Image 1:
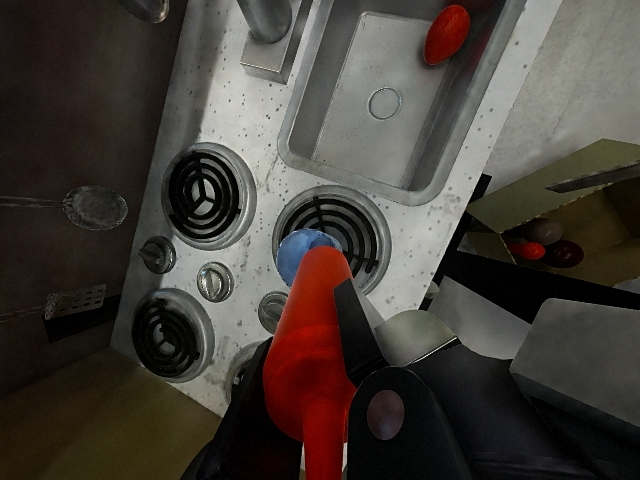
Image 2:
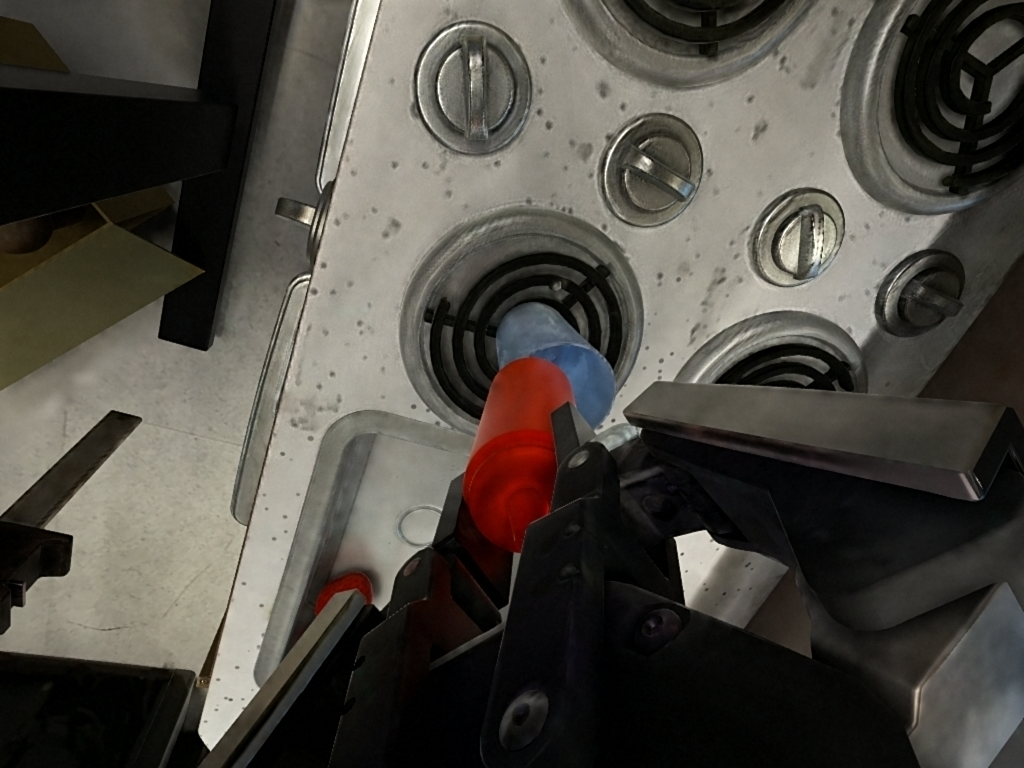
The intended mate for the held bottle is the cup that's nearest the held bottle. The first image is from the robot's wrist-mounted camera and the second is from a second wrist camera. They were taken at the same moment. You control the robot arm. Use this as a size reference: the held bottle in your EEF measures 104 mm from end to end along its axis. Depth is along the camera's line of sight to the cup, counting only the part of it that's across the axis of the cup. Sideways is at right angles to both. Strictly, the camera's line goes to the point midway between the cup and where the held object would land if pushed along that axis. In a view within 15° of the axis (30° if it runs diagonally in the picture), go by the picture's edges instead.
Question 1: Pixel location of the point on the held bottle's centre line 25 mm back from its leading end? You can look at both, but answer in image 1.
(323, 285)

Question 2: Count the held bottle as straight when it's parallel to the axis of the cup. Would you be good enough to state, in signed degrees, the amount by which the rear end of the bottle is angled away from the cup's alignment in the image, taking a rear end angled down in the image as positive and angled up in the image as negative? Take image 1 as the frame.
+10°

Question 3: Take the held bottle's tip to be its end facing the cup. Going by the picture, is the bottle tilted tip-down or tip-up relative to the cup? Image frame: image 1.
tip-up

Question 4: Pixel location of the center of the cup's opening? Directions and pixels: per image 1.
(307, 261)

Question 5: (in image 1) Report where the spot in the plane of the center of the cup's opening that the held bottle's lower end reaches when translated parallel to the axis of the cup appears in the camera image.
(325, 266)

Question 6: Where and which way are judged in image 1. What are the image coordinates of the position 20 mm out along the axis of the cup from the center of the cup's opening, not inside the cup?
(298, 267)

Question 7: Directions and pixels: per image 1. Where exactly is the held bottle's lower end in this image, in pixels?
(323, 268)

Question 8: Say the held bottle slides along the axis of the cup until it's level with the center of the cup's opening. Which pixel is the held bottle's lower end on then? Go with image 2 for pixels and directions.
(528, 390)

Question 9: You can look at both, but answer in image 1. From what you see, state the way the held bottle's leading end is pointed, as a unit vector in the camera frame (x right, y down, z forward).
[0.02, -0.23, 0.97]

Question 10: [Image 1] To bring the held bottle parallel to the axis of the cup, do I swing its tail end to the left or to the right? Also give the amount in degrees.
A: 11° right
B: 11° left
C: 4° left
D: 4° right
B

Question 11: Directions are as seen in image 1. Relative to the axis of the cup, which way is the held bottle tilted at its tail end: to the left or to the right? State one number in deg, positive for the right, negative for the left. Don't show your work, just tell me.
11

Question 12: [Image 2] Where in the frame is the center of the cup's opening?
(560, 396)

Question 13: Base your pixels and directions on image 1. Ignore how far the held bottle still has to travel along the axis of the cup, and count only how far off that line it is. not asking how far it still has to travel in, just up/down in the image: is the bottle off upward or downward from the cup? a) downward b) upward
a

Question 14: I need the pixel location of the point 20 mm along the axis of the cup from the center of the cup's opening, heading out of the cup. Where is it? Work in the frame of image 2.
(572, 420)

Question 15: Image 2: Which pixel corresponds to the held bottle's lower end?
(531, 396)

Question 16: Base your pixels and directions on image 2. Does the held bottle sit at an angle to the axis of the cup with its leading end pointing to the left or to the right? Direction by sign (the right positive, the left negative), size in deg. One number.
6
